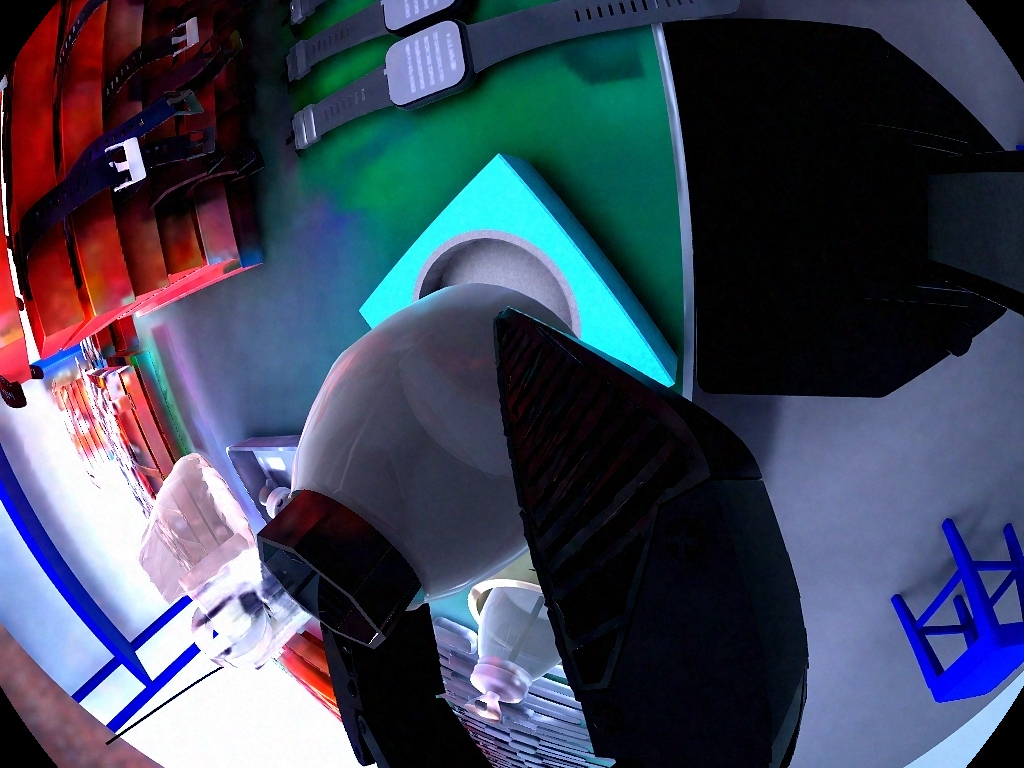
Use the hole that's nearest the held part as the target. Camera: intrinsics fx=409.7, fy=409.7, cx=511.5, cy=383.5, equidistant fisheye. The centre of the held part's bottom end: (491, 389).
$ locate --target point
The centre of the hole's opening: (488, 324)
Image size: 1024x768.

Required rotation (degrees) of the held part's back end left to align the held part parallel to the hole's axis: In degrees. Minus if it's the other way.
3
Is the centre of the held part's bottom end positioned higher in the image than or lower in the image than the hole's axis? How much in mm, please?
lower, 6.6 mm
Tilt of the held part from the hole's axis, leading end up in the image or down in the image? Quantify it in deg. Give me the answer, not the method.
up, 3°
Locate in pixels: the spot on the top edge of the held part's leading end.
(486, 282)
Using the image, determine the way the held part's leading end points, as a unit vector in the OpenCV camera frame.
[0.35, -0.45, 0.82]
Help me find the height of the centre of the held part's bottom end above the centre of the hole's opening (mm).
39.9 mm
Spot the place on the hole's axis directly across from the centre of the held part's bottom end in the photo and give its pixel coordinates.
(432, 359)
